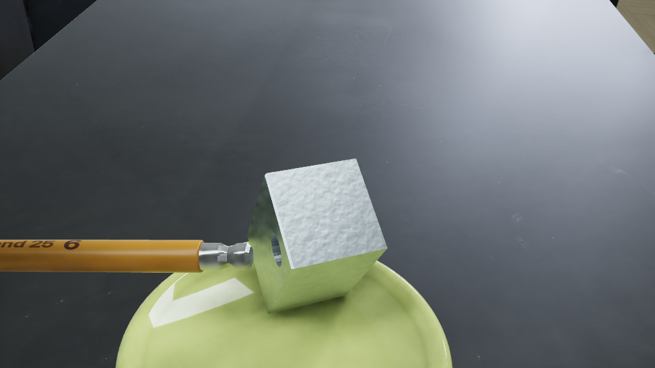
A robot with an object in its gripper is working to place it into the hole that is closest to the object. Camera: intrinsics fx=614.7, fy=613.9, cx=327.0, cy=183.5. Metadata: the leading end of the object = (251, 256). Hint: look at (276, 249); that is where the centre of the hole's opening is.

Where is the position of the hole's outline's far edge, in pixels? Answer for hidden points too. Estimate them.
(272, 250)
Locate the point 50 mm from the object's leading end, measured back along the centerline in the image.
(45, 255)
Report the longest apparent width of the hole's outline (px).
35 px
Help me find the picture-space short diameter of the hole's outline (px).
8 px
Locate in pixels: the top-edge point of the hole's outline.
(272, 232)
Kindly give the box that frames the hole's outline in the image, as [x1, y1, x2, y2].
[271, 232, 281, 266]
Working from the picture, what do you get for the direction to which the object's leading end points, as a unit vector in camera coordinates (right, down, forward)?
[1.00, 0.00, -0.09]
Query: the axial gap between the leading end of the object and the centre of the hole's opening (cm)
0.59 cm
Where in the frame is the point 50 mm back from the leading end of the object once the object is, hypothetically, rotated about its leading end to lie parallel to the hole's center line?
(14, 306)
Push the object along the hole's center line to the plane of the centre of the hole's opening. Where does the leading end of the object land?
(276, 251)
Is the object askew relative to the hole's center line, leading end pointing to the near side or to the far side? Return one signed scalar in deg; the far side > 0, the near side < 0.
-23
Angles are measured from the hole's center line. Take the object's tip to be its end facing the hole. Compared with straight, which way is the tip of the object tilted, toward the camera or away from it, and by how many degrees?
Toward the camera, 23°
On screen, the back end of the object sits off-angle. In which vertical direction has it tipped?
Up
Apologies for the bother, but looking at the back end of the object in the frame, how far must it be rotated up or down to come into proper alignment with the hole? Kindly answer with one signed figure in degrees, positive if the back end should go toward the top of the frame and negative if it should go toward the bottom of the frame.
-12°
